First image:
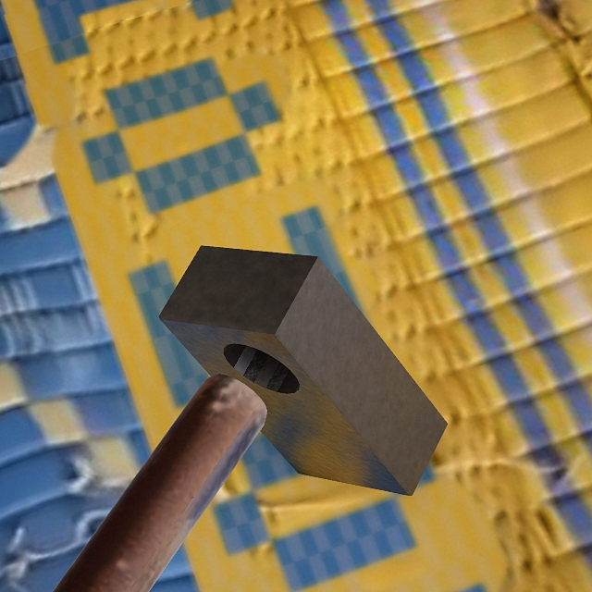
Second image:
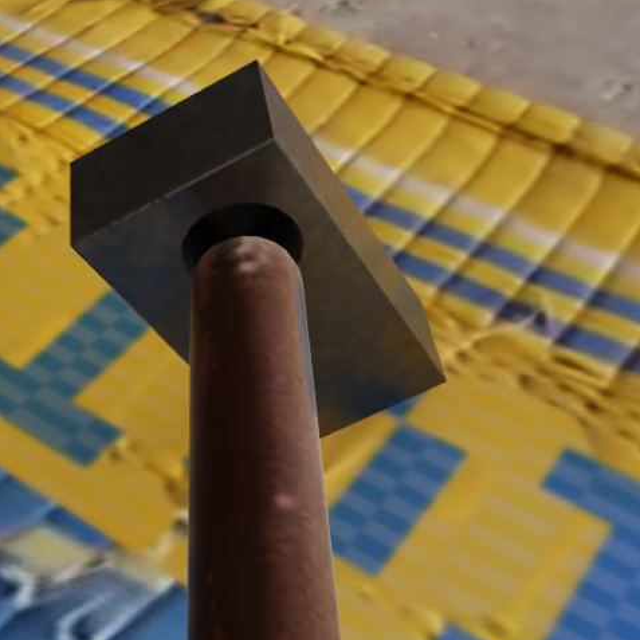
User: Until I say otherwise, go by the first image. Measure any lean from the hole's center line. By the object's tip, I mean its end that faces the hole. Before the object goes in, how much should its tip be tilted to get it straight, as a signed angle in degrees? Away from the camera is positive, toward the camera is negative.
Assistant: -2.4°
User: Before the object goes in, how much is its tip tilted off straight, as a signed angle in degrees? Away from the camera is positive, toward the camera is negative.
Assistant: +2.4°
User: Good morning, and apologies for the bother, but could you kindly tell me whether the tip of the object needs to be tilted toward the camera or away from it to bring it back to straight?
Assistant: Toward
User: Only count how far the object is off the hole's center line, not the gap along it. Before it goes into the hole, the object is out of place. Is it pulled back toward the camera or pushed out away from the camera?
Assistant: Pulled back
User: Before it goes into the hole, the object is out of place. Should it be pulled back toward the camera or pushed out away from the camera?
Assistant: Pushed out
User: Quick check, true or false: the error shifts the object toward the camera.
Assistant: True
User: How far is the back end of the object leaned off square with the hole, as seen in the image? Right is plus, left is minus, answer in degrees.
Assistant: -5.5°
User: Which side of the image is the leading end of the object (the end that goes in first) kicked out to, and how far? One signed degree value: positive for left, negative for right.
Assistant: -5.5°
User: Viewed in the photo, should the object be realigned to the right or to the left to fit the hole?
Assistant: Right
